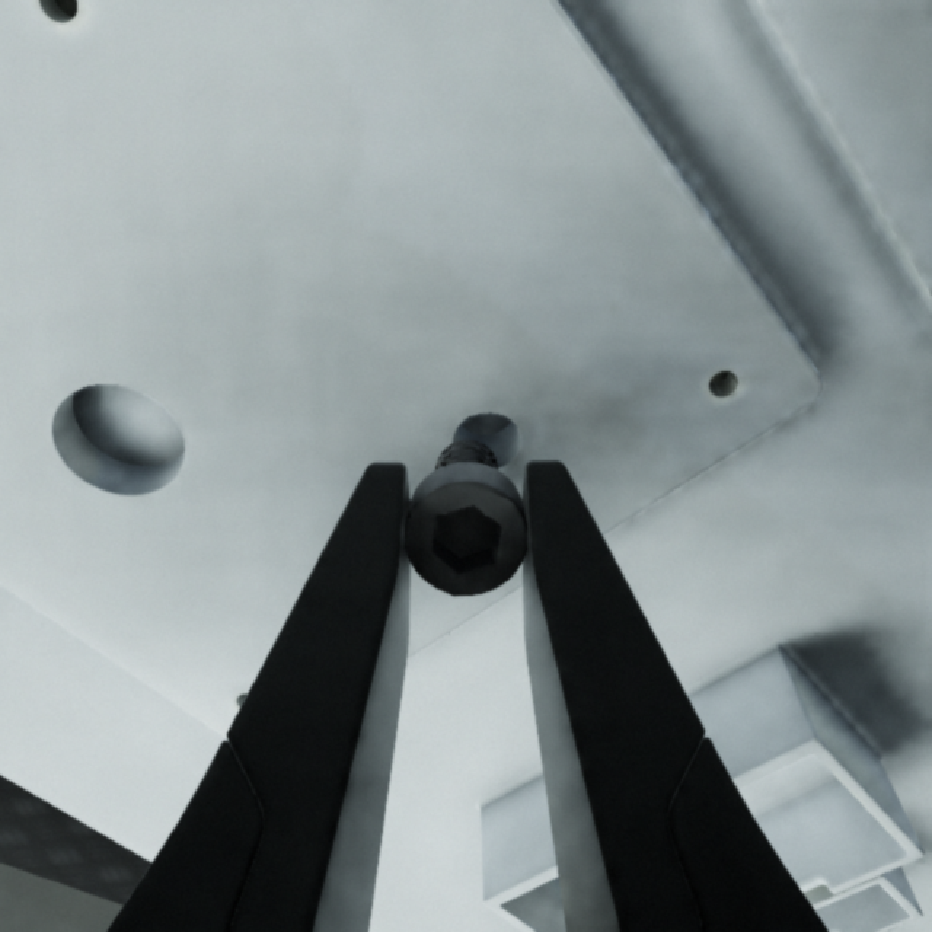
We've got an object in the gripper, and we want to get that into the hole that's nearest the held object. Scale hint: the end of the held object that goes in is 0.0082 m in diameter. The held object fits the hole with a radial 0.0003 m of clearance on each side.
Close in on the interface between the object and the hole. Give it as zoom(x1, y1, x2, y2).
zoom(320, 350, 700, 730)
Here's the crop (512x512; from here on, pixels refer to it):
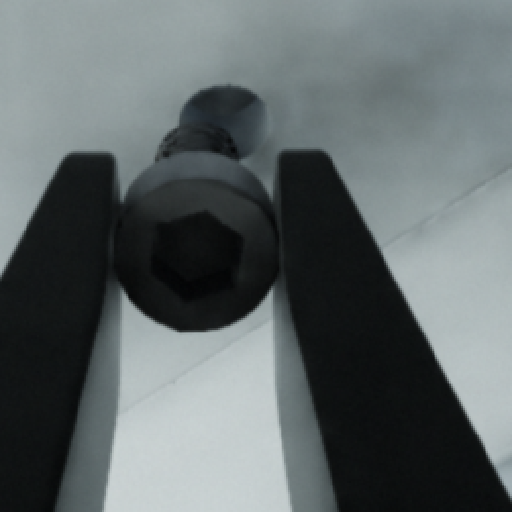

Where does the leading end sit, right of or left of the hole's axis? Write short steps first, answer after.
Leading end at (197, 160), hole at (224, 124)
Gap along the axis ≈ 2.9 mm
Pushed straight in, it lands at (197, 144)
Its miss has a component of 28.6 px left
Scale that way ≈ 9.96 px/mm
Offset = 28.6 / 9.96 = 2.9 mm
=> Left

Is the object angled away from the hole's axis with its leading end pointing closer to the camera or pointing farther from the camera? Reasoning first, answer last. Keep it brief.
Leading end at (197, 160)
20 mm back along its center line: (196, 224)
If it were straight, that would be at (201, 288)
The difference has a component of 57.5 px closer to the camera
At about 9.44 px/mm, that's 57.5 / 9.44 = 6.1 mm
Its rear end leans asin(6.1 / 20) = 18° that way, so its leading end points farther from the camera
=> Farther

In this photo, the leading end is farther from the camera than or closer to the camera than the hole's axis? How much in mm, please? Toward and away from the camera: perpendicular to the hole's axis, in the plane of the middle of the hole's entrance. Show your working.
Leading end at (197, 160), hole at (224, 124)
Gap along the axis ≈ 2.9 mm
Pushed straight in, it lands at (197, 144)
Its miss has a component of 18.4 px farther from the camera
Scale that way ≈ 8.45 px/mm
Offset = 18.4 / 8.45 = 2.2 mm
=> 2.2 mm farther
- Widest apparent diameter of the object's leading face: 84 px
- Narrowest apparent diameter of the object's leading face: 80 px
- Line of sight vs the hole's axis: 31°
